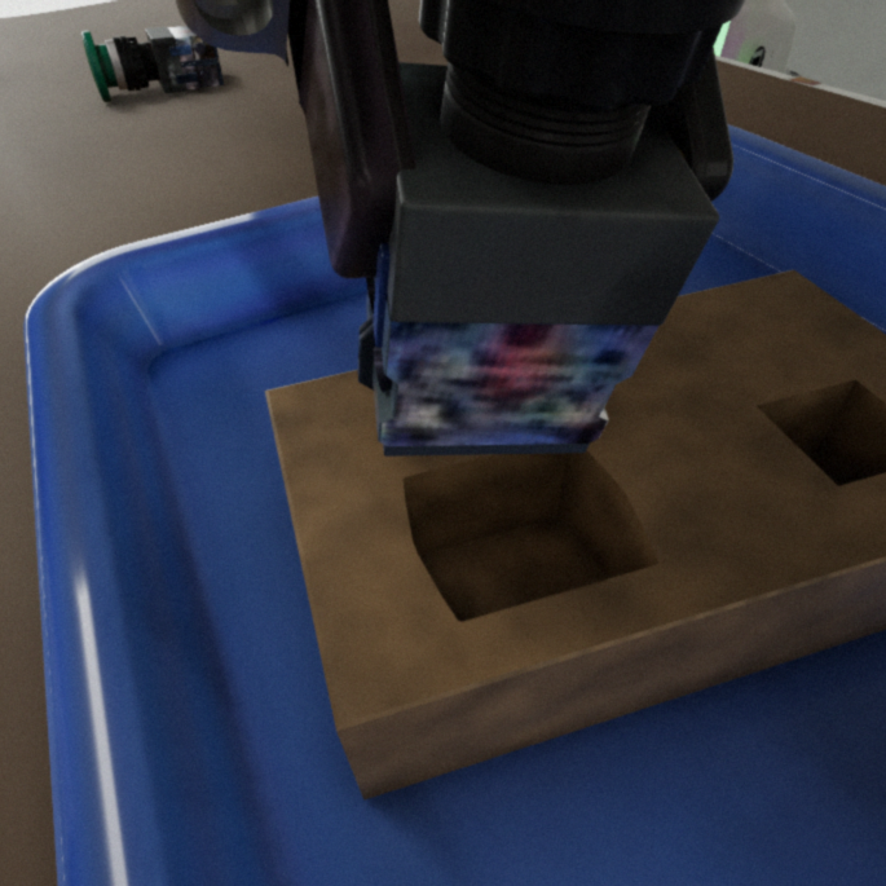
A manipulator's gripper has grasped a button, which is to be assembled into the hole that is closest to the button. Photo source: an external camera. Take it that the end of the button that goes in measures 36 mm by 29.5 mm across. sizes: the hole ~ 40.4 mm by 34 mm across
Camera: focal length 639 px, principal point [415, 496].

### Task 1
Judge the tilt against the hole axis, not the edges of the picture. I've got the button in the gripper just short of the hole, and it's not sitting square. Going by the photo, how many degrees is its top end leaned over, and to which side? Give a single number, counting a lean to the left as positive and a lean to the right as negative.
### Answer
-10.5°

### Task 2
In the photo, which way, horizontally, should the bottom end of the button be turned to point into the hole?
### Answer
Right

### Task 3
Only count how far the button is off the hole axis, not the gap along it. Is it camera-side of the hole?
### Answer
No.

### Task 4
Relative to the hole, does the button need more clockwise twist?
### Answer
No.

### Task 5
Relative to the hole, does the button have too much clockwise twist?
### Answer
Yes.

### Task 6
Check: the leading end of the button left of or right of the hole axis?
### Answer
left

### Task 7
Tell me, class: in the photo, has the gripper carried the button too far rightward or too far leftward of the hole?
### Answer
It has carried it too far leftward.

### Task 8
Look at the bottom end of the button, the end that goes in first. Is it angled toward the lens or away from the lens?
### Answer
away

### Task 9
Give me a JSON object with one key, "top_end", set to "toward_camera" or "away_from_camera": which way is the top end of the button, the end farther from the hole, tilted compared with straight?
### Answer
{"top_end": "toward_camera"}

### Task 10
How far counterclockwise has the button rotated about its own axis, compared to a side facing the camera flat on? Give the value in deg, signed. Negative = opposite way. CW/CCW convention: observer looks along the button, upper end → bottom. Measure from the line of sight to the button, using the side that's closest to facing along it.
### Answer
19.1

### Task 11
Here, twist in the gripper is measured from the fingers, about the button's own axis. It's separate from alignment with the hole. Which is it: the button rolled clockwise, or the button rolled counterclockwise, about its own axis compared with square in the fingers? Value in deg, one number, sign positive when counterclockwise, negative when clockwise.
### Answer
-10.1
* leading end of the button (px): [472, 385]
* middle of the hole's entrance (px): [521, 517]
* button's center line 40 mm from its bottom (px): [540, 117]
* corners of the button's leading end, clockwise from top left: [356, 323], [558, 326], [600, 453], [367, 457]
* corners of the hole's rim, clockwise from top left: [390, 481], [582, 432], [672, 560], [444, 626]
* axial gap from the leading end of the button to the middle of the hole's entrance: 2.7 cm
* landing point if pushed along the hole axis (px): [472, 498]
